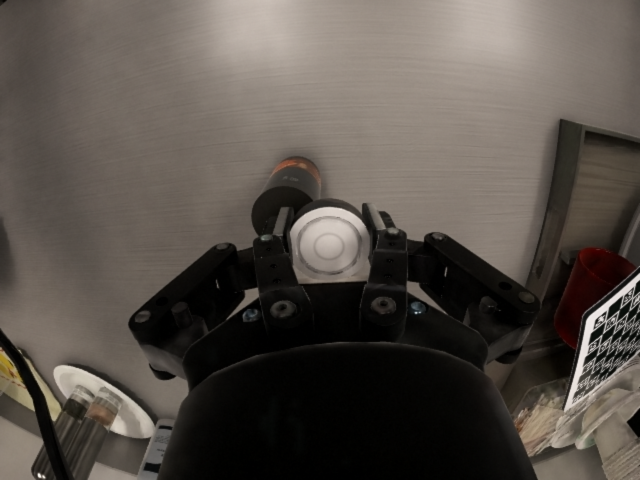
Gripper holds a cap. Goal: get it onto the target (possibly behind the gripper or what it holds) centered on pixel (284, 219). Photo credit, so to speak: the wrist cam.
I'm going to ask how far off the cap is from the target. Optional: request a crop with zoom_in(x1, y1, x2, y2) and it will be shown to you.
zoom_in(210, 100, 500, 390)
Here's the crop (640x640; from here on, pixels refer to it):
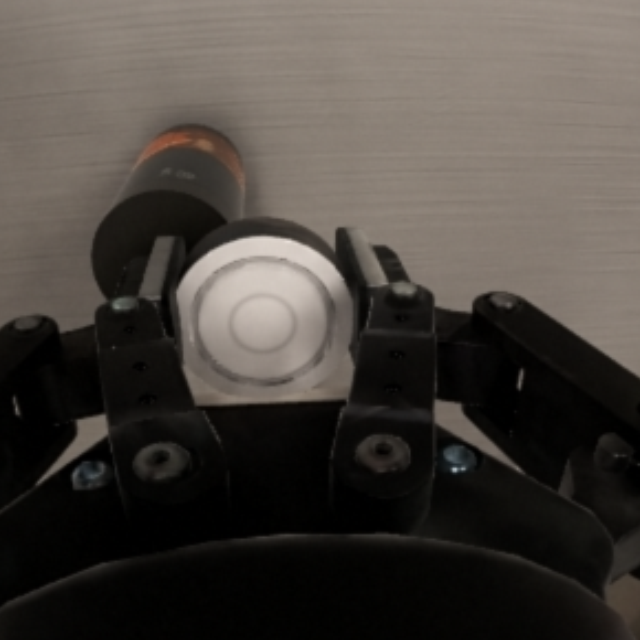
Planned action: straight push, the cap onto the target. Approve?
No. Shift the cap 25 mm to the left and 4 mm further from the camera. Then push it straight on.
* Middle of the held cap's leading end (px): (262, 298)
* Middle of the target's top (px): (165, 262)
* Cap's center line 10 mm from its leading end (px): (262, 318)
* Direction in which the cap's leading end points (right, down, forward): [0.02, -0.46, 0.89]
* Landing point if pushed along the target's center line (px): (261, 260)
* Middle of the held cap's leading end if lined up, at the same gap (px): (154, 300)
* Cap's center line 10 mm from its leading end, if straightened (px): (262, 318)
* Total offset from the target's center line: 25 mm
